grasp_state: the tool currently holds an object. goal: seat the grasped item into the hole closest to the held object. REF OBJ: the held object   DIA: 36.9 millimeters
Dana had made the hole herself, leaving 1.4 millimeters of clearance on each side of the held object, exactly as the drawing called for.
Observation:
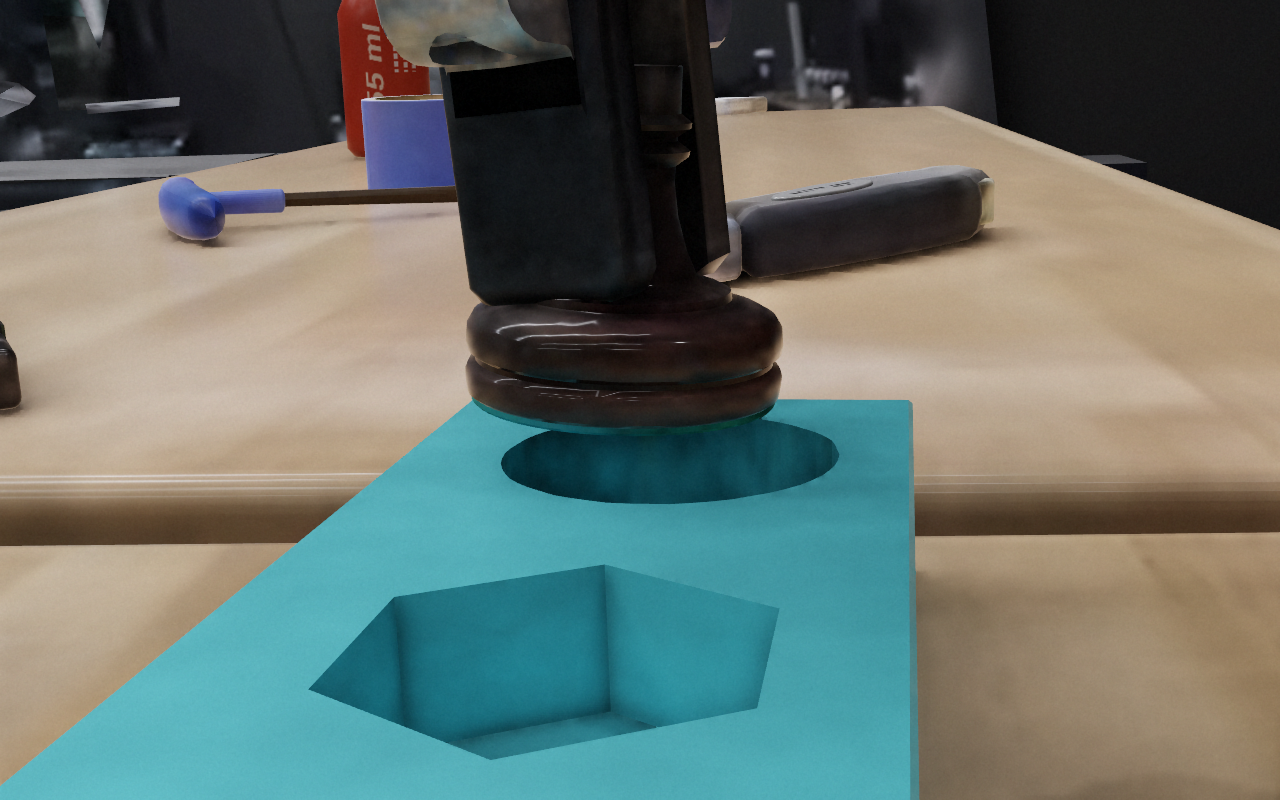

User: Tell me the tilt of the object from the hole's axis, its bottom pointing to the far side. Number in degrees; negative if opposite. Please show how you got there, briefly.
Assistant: If it were straight, the object would be seen about 77° from end-on
It's seen about 76° from end-on
Its top leans 77 - 76 = 1° to the near side, so its bottom points to the far side
Answer: 1
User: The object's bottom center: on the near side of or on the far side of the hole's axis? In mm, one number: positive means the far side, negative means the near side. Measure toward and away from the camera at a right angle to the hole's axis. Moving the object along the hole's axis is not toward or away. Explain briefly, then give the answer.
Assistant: Bottom at (623, 398), hole at (668, 454)
Gap along the axis ≈ 6.8 mm
Pushed straight in, it lands at (625, 454)
Its miss has a component of 1.4 px to the far side
Scale that way ≈ 2.22 px/mm
Offset = 1.4 / 2.22 = 0.6 mm
Answer: 0.6
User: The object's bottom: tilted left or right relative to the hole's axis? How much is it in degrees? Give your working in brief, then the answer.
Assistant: Bottom at (623, 398)
10 mm back along its center line: (624, 314)
If it were straight, that would be at (620, 314)
The difference has a component of 4.9 px right
At about 8.64 px/mm, that's 4.9 / 8.64 = 0.6 mm
Its top leans asin(0.6 / 10) = 3° that way, so its bottom points left
Answer: Left, 3°
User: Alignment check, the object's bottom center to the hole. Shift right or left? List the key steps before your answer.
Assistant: Bottom at (623, 398), hole at (668, 454)
Gap along the axis ≈ 6.8 mm
Pushed straight in, it lands at (625, 454)
Its miss has a component of 43.2 px left
Scale that way ≈ 8.46 px/mm
Offset = 43.2 / 8.46 = 5.1 mm
Answer: Right
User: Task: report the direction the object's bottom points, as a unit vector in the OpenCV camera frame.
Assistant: [-0.02, 0.97, 0.24]
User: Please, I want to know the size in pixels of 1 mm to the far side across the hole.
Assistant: 2.2
